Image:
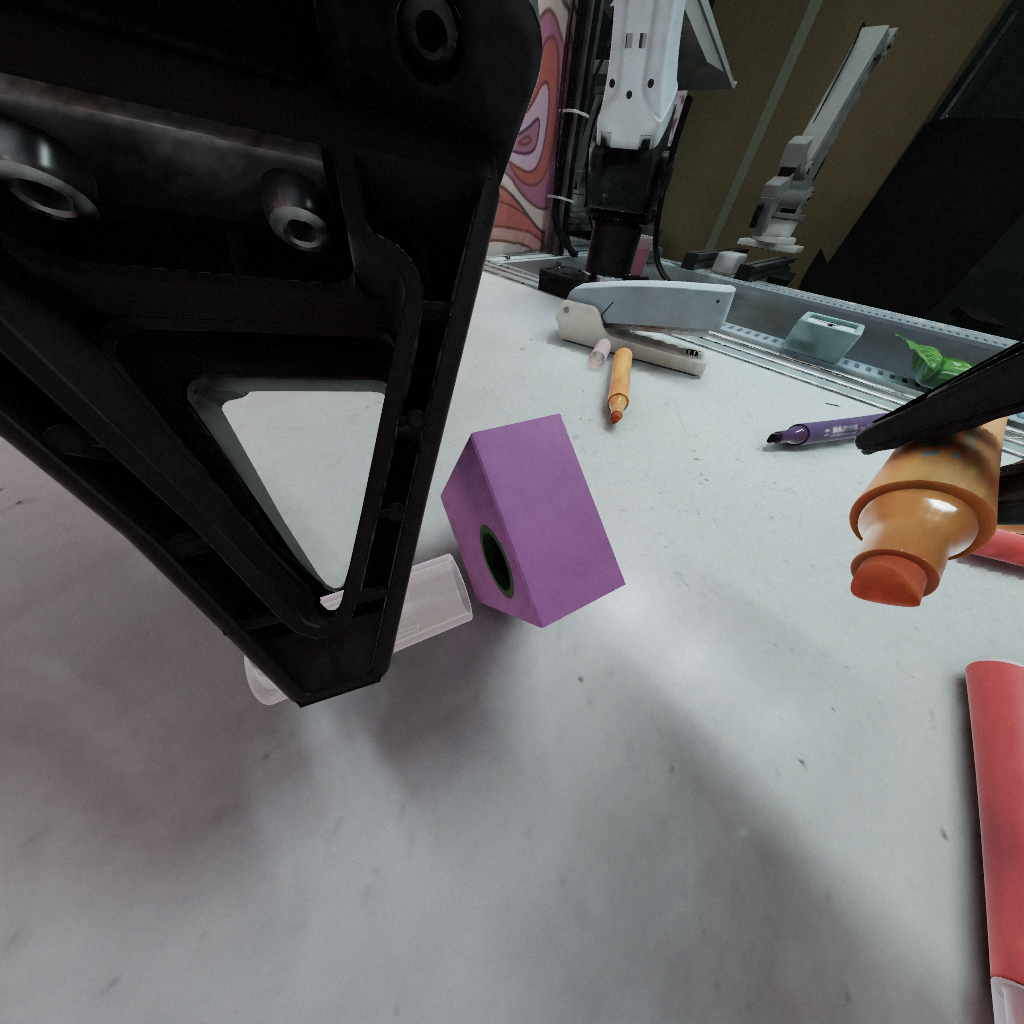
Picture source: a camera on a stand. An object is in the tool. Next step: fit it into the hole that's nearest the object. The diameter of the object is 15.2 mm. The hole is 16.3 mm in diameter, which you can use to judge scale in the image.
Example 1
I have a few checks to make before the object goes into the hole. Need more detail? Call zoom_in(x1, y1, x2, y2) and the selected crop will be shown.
zoom_in(330, 480, 540, 690)
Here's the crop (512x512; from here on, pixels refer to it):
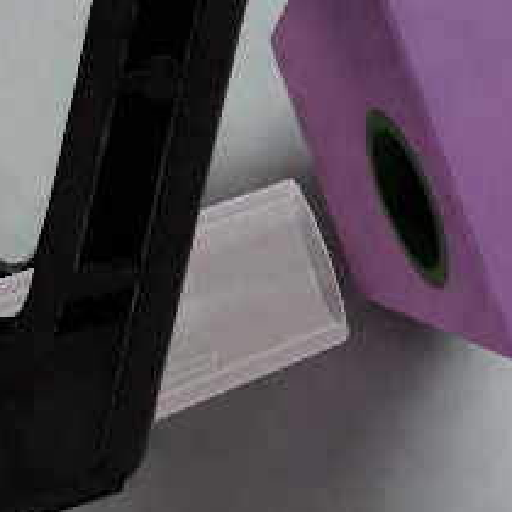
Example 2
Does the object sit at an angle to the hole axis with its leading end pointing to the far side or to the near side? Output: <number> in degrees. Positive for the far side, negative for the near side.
-0.8
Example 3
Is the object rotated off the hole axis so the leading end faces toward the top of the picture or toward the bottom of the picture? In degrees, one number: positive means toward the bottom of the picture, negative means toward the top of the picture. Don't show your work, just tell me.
1.4
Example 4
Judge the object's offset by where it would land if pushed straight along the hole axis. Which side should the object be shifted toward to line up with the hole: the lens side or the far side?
the far side
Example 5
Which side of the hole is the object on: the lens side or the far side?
the lens side
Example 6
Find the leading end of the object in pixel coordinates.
[317, 258]
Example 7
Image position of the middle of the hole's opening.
[403, 199]
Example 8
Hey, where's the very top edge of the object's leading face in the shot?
[290, 179]
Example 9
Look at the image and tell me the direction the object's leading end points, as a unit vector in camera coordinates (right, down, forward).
[0.89, -0.28, 0.35]
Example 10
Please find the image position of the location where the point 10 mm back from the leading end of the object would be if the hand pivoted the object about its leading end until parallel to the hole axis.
[207, 304]
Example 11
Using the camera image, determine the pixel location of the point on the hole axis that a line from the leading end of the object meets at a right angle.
[297, 241]
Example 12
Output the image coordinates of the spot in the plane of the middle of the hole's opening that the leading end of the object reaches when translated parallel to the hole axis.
[433, 210]
